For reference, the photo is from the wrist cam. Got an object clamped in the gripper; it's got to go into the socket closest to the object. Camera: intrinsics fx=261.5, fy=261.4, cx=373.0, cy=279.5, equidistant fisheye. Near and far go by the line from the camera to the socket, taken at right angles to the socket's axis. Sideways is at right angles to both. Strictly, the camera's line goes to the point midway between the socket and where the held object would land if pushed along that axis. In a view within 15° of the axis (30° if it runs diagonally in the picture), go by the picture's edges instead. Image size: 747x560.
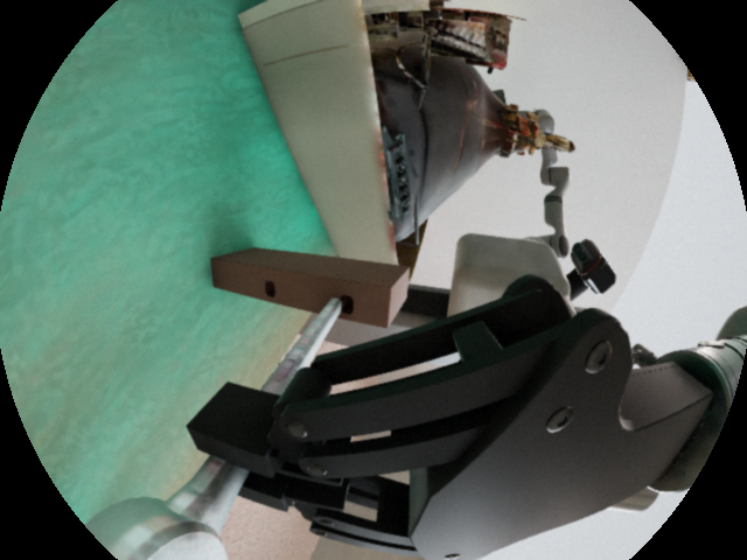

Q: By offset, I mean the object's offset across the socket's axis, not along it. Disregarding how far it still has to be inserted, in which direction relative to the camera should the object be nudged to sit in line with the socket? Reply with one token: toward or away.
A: toward
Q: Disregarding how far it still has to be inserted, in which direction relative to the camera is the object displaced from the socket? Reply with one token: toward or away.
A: away
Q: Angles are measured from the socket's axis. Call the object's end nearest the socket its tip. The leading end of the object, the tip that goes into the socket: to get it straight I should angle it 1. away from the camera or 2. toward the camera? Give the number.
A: 2
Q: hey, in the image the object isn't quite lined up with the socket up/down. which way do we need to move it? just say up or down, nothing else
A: down
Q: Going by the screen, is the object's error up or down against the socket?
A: The error is up on the screen.
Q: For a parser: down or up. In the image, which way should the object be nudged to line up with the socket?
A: down
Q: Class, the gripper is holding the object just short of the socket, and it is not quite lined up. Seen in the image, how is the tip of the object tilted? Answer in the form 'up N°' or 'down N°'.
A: up 7°
